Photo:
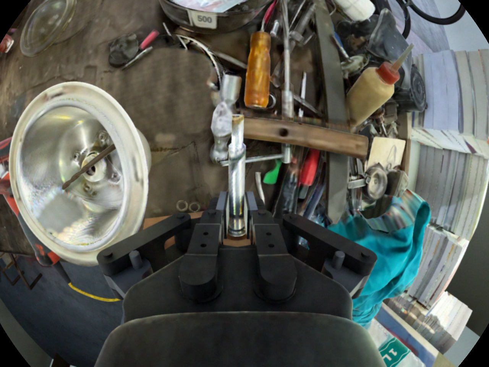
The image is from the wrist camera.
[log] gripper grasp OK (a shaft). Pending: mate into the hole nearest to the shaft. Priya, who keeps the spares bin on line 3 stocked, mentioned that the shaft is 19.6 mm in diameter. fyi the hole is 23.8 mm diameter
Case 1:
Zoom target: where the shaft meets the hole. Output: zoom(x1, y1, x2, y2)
zoom(190, 170, 300, 280)
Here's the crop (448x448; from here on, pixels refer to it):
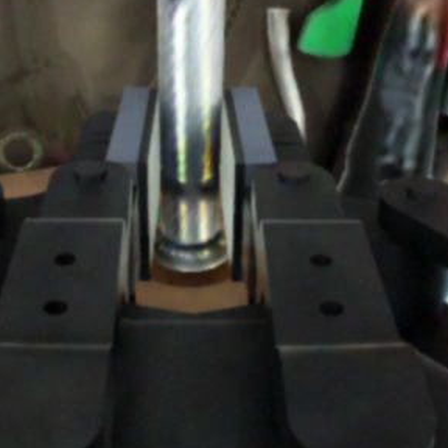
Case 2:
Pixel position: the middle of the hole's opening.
(190, 259)
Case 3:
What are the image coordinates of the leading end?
(189, 243)
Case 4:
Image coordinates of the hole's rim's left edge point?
(135, 260)
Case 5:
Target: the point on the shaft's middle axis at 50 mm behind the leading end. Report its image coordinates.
(191, 33)
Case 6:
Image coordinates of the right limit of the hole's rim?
(246, 257)
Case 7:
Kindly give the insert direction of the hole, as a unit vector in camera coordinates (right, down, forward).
[0.00, 0.97, 0.25]
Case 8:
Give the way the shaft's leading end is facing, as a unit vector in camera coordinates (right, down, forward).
[-0.03, 0.89, 0.46]
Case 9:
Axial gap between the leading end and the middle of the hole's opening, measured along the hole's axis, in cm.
0.37 cm
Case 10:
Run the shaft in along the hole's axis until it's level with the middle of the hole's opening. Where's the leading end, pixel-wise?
(190, 258)
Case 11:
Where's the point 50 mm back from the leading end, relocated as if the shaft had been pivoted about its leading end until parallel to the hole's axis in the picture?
(185, 14)
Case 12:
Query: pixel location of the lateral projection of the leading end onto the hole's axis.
(190, 244)
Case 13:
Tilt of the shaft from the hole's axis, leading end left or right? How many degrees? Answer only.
left, 1°
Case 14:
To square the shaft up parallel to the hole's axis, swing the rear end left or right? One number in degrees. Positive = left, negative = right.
1
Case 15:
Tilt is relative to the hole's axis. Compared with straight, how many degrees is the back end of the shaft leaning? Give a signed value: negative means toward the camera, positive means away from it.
-13°
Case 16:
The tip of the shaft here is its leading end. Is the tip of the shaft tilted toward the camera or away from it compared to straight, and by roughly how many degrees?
Away from the camera, 13°
